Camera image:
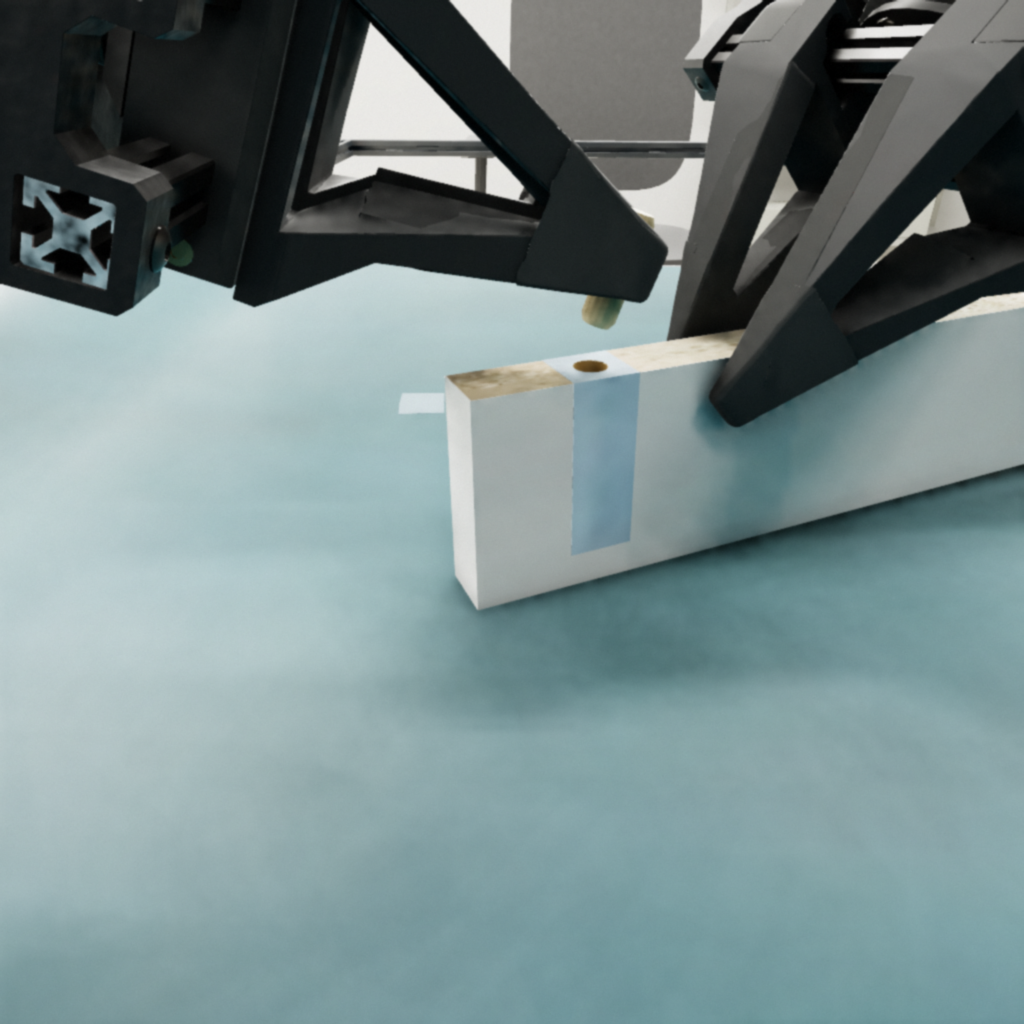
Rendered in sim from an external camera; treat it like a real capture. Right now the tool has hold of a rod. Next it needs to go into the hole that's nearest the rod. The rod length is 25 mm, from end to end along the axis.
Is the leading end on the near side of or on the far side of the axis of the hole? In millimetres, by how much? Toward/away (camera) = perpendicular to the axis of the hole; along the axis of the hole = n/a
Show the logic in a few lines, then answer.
Leading end at (595, 323), hole at (590, 366)
Gap along the axis ≈ 9.7 mm
Pushed straight in, it lands at (593, 365)
Its miss has a component of 0.9 px to the far side
Scale that way ≈ 1.48 px/mm
Offset = 0.9 / 1.48 = 0.6 mm
Answer: far side, 0.6 mm

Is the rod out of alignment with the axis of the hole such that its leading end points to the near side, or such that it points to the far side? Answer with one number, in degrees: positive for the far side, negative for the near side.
-3

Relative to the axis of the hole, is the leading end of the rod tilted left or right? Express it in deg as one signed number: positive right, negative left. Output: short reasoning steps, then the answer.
Leading end at (595, 323)
20 mm back along its center line: (630, 234)
If it were straight, that would be at (601, 229)
The difference has a component of 29.9 px right
At about 4.79 px/mm, that's 29.9 / 4.79 = 6.2 mm
Its tail end leans asin(6.2 / 20) = 18° that way, so its leading end points left
Answer: -18

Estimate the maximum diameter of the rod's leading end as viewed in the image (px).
35 px

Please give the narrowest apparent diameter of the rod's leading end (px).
8 px

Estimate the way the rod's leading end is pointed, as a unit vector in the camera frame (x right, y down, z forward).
[-0.32, 0.82, 0.47]

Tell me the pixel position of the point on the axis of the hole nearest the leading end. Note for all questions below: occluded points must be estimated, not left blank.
(592, 324)
